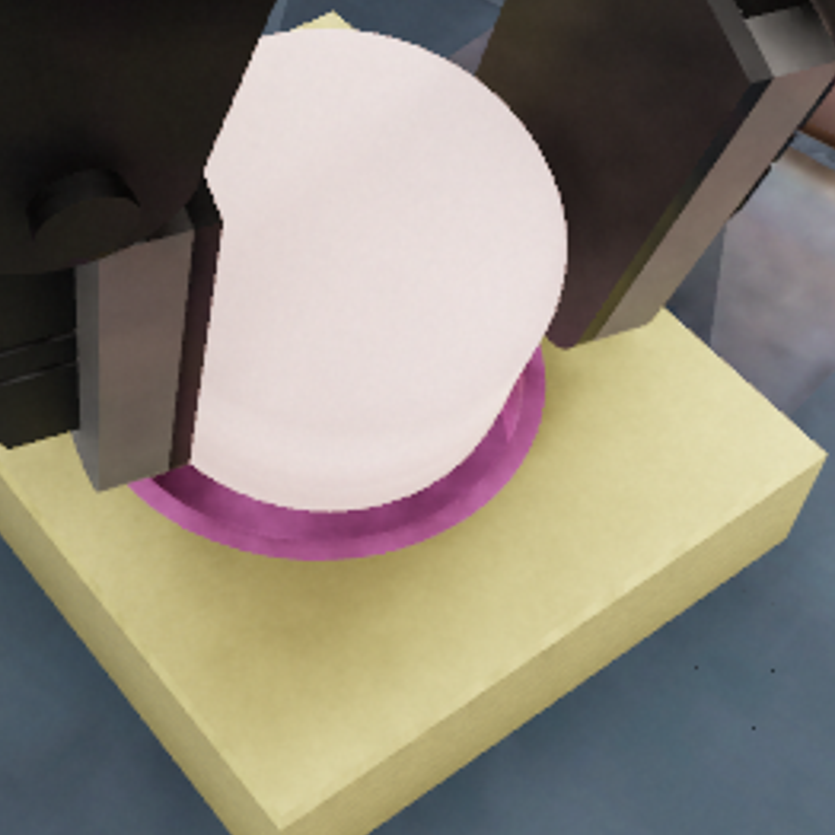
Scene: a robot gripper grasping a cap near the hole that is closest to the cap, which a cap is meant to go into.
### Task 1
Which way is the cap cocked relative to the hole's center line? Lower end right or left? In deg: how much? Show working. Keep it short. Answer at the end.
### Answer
Lower end at (317, 322)
10 mm back along its center line: (336, 261)
If it were straight, that would be at (321, 232)
The difference has a component of 16.4 px right
At about 13.55 px/mm, that's 16.4 / 13.55 = 1.2 mm
Its upper end leans asin(1.2 / 10) = 7° that way, so its lower end points left
Answer: left, 7 deg

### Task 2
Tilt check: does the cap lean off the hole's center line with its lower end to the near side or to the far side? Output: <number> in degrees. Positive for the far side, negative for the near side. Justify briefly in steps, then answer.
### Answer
Lower end at (317, 322)
10 mm back along its center line: (336, 261)
If it were straight, that would be at (321, 232)
The difference has a component of 24.2 px to the near side
At about 9.92 px/mm, that's 24.2 / 9.92 = 2.4 mm
Its upper end leans asin(2.4 / 10) = 14° that way, so its lower end points to the far side
Answer: 14
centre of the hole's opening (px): (314, 365)
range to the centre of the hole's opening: 13.1 cm
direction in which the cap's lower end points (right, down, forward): [-0.17, 0.32, 0.93]
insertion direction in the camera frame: [-0.06, 0.55, 0.83]
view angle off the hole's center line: 40 deg
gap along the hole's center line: 4.8 mm
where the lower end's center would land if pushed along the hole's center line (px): (316, 361)
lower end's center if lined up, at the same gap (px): (315, 325)
